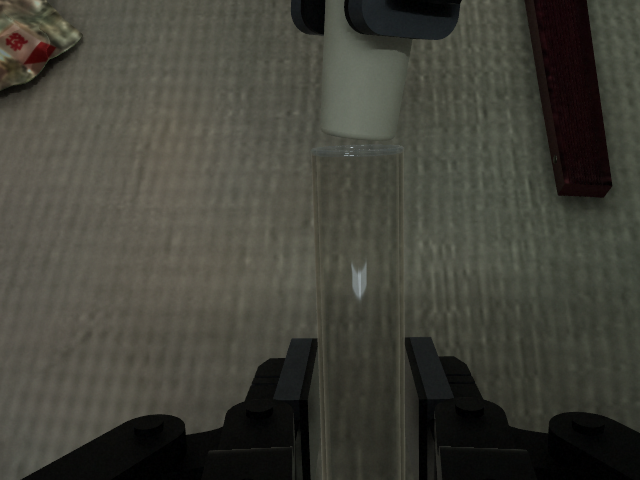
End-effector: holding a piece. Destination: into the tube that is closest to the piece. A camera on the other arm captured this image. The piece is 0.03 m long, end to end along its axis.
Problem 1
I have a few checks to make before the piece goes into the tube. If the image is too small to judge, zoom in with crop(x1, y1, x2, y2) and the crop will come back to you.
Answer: crop(260, 0, 450, 190)
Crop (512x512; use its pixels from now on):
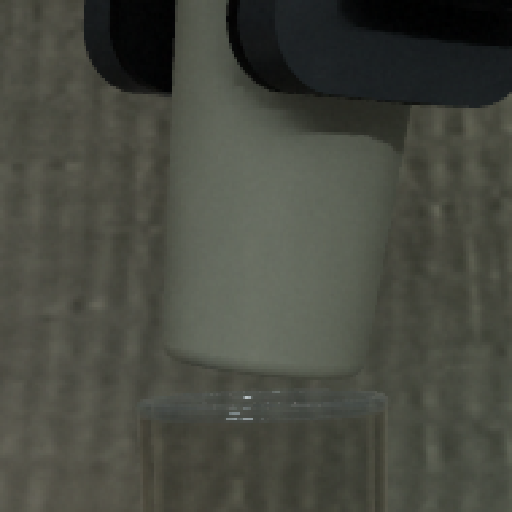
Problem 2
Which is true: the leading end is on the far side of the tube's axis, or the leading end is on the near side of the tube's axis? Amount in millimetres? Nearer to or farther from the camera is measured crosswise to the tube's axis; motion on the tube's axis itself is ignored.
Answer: Unclear from this view: somewhere between 5 mm to the near side and 9 mm to the far side. A closer look or another angle would help.
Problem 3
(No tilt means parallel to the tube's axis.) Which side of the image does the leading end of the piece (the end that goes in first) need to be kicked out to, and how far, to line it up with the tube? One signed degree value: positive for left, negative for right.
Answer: -7°
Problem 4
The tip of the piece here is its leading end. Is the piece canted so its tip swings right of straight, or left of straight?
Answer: Left
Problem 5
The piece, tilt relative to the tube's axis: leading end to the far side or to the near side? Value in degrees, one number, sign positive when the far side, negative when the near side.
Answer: 3
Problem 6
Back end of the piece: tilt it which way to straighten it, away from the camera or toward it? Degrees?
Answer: Away from the camera, 3°
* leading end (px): [261, 367]
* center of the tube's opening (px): [261, 397]
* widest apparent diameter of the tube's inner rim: 218 px
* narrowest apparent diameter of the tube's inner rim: 14 px
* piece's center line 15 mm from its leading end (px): [283, 174]
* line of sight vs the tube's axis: 86°
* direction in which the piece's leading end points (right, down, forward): [-0.10, 0.96, 0.25]
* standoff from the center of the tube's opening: 2 mm
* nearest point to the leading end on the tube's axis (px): [261, 367]
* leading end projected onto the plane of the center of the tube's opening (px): [262, 397]
